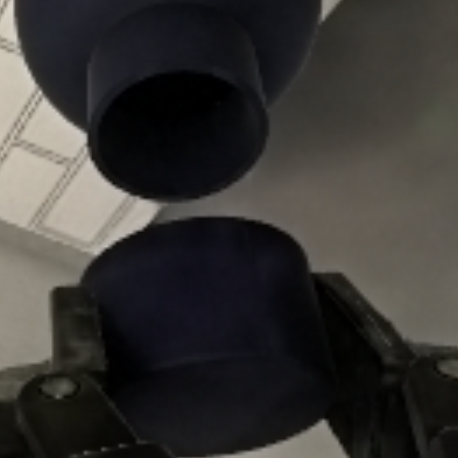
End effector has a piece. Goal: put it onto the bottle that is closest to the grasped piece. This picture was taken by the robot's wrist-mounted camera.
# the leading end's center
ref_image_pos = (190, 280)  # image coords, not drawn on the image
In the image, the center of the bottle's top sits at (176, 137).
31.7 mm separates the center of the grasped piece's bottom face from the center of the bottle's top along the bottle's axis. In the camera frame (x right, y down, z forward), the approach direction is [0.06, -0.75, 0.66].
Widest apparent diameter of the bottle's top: 182 px
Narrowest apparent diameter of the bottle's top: 138 px
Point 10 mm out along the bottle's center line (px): (179, 170)
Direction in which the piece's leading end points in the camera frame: [-0.04, -0.84, 0.54]
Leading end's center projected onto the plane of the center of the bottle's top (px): (180, 167)

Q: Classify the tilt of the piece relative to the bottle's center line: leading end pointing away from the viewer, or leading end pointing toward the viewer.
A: Toward

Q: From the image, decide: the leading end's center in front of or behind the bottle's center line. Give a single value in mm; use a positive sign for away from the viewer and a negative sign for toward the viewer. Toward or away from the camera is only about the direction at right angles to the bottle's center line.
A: 8
